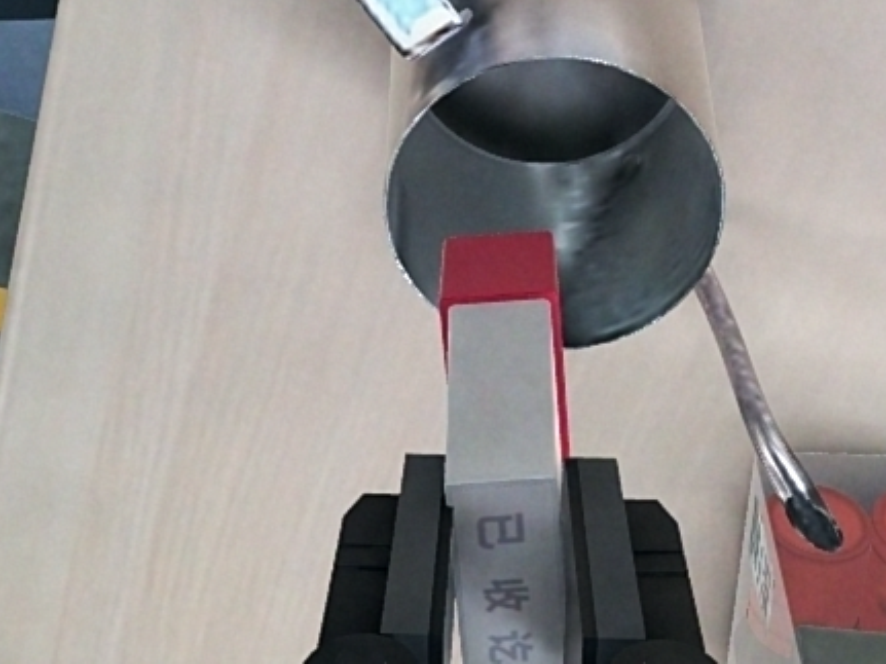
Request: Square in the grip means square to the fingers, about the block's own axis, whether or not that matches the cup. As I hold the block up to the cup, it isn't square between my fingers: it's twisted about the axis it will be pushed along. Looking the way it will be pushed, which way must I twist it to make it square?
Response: Clockwise
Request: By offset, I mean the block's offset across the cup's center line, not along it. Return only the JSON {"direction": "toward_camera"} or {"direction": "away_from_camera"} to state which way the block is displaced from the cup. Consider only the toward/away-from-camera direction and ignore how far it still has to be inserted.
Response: {"direction": "away_from_camera"}
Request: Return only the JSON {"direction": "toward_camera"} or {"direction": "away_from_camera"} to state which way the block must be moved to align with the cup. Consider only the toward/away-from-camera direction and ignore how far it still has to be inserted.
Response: {"direction": "toward_camera"}
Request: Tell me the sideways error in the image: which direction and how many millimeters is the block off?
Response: Left, 8.6 mm
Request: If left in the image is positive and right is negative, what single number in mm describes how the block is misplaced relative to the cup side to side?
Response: +8.6 mm
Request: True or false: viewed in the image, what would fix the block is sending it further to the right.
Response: True
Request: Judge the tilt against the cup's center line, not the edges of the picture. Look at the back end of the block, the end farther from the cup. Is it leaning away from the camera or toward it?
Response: Toward it
